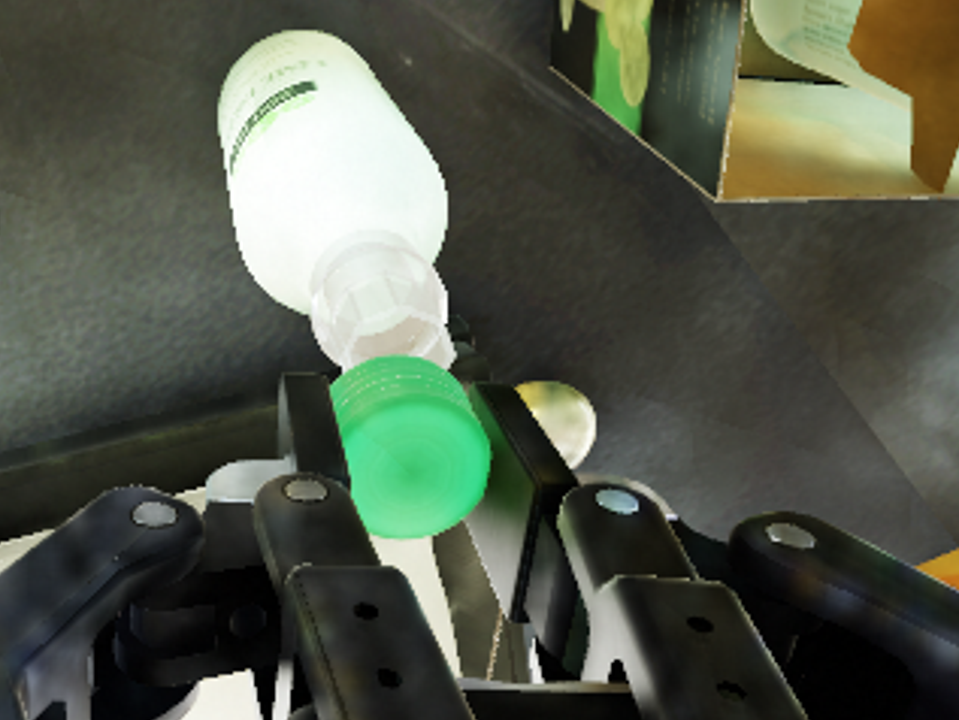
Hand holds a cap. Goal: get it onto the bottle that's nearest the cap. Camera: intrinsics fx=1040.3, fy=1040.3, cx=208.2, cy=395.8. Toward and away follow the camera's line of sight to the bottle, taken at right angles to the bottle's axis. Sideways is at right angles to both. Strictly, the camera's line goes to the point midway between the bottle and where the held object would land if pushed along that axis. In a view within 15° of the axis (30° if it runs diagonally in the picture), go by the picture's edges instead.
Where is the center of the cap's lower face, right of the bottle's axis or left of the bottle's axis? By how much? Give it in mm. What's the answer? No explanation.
4.9 mm left
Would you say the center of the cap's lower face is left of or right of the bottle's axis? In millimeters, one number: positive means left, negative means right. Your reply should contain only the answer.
4.9
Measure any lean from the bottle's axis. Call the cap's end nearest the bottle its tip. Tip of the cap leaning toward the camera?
No
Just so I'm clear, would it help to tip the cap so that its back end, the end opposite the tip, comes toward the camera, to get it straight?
No
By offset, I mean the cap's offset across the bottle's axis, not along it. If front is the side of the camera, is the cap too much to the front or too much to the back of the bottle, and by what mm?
Too much to the back, 4.0 mm.
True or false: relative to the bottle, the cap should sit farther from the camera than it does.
False
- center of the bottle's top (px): (397, 357)
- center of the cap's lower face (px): (390, 421)
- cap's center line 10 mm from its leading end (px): (400, 449)
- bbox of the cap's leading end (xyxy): [315, 351, 466, 487]
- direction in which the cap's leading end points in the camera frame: [0.00, -0.41, 0.91]
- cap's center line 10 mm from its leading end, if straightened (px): (402, 455)
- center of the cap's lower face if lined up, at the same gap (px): (411, 392)
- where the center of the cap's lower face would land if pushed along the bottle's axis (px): (377, 386)
